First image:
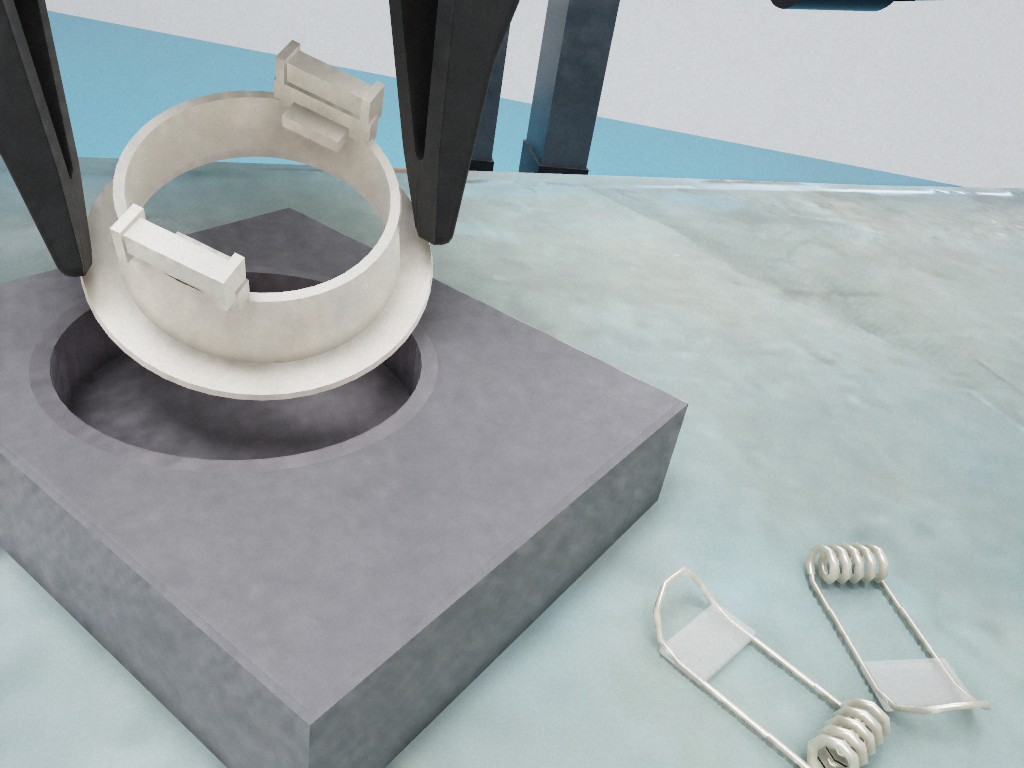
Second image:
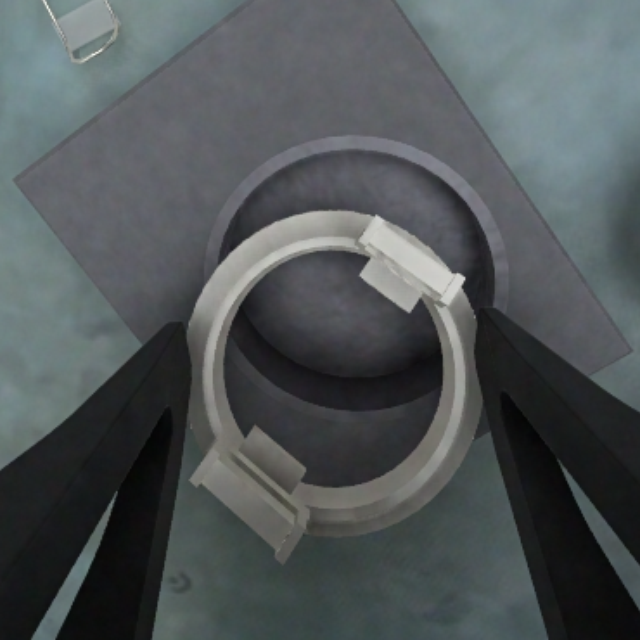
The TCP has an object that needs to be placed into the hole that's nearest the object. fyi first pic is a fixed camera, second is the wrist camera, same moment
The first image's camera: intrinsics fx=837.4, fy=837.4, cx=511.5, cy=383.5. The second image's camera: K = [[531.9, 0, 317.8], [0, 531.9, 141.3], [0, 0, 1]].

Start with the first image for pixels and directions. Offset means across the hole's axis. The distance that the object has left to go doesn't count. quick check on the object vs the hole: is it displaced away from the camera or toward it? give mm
away from the camera, 10 mm
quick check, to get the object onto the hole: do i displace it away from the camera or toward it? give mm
toward the camera, 10 mm
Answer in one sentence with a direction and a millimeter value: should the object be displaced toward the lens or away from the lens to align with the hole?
It should be displaced 10 mm toward the lens.
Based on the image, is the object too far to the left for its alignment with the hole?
No
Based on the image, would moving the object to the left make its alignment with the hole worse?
No
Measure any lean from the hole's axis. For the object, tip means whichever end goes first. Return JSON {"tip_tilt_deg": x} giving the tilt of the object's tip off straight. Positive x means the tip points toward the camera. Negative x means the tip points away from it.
{"tip_tilt_deg": -27}
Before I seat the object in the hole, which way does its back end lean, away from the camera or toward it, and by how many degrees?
Toward the camera, by 27 degrees.
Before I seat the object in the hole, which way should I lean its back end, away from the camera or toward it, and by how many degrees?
Away from the camera, by 27 degrees.
